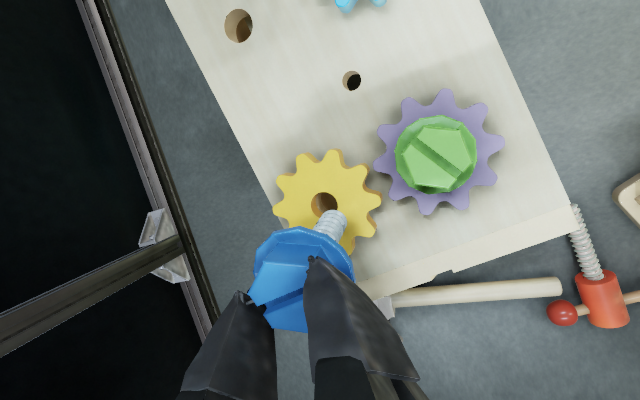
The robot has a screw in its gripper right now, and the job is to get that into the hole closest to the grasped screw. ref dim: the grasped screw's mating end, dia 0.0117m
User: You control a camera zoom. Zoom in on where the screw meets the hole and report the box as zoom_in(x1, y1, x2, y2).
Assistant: zoom_in(300, 170, 400, 270)
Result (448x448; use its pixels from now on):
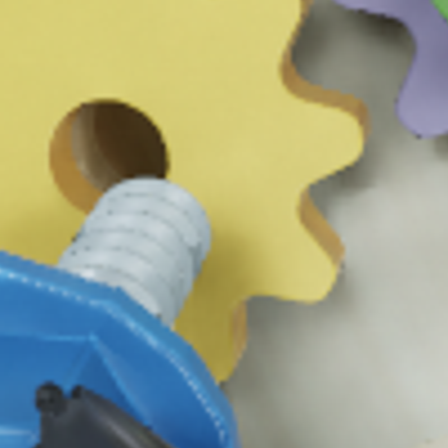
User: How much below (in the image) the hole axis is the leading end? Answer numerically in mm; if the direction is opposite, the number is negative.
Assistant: 2.7
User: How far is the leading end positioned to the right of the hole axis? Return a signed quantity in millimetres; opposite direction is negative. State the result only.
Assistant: 9.2
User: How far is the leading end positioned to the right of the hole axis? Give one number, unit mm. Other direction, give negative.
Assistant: 9.2
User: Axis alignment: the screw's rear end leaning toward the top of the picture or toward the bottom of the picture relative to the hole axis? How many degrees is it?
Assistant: 8 degrees down
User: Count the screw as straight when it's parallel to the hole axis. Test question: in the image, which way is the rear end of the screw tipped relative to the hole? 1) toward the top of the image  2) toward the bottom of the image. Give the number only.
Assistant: 2
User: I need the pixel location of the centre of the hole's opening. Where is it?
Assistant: (107, 160)
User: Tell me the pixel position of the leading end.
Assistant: (160, 227)
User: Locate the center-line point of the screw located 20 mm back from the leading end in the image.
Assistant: (109, 319)
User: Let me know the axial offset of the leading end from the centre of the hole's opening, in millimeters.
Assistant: 14.8
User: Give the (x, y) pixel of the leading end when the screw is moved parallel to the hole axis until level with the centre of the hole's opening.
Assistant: (191, 190)
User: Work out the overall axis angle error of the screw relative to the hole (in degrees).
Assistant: 8
